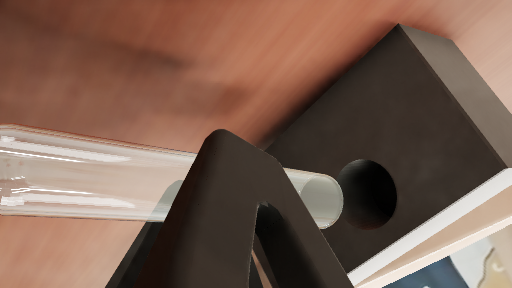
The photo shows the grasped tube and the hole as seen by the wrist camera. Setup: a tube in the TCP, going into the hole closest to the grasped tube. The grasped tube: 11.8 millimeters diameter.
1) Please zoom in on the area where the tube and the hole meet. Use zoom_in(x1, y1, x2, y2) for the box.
zoom_in(260, 90, 440, 270)
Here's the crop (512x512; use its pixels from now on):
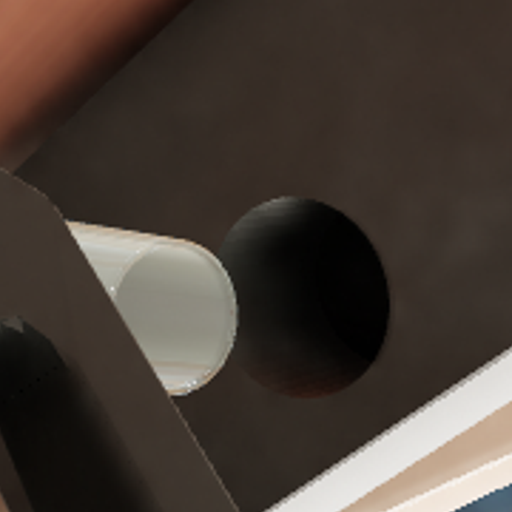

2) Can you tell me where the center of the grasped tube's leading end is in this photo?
x=170, y=316

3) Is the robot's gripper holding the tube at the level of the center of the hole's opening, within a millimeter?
no

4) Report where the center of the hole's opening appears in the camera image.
x=296, y=297

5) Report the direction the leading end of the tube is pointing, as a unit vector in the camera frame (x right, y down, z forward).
[0.64, 0.14, 0.75]

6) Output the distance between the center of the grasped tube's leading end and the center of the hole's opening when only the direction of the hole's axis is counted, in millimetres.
15.4 mm

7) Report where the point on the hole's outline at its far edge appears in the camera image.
x=213, y=313

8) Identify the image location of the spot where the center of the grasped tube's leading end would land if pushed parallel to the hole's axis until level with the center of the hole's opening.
x=275, y=297

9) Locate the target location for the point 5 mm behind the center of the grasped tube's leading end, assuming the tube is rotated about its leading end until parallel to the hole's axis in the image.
x=132, y=323

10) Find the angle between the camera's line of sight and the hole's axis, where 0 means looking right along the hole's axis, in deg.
30 degrees

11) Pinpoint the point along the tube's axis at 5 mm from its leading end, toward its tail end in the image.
x=132, y=312

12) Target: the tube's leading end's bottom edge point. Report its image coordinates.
x=179, y=395

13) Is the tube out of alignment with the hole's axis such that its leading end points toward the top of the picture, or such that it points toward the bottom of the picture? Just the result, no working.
down

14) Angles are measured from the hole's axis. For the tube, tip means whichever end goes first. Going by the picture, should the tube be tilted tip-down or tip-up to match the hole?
tip-up

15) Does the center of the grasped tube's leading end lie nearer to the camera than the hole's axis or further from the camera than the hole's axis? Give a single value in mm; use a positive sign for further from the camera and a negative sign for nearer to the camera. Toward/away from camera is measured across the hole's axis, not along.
1.9

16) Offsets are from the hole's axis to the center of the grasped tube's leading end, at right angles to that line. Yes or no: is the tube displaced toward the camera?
No
